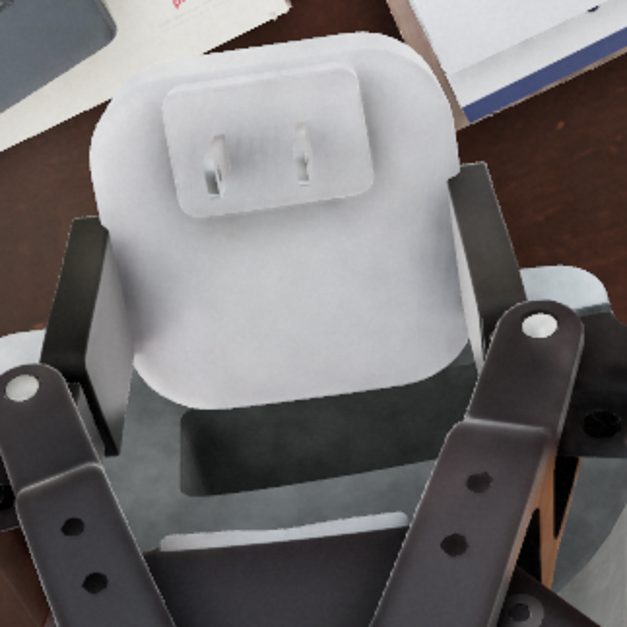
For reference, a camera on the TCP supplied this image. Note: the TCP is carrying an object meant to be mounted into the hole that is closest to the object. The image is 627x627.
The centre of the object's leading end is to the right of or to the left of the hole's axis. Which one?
Left
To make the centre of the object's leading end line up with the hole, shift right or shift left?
Right
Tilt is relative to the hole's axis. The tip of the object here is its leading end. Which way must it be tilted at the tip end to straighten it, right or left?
right
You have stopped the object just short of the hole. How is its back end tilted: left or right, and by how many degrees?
Right, 3°
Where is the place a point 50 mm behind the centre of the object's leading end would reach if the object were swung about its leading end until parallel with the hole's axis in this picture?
(257, 142)
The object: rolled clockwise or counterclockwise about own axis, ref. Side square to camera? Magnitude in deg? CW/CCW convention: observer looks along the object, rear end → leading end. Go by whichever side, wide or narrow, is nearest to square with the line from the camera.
Clockwise, 5°
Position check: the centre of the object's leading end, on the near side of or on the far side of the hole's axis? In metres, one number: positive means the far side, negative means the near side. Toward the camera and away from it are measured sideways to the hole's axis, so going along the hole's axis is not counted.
0.003
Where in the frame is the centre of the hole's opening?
(345, 429)
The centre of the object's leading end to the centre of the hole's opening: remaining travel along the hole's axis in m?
0.013 m
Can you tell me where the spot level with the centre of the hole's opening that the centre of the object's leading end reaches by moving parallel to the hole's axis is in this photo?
(322, 423)
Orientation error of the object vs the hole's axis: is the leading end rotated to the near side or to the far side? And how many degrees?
Near side, 14°
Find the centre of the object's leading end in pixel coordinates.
(310, 374)
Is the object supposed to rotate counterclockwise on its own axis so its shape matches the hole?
Yes
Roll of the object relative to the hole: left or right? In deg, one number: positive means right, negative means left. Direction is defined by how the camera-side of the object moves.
-2
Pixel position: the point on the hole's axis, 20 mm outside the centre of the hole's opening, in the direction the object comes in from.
(328, 352)
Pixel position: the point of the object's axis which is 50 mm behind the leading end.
(265, 111)
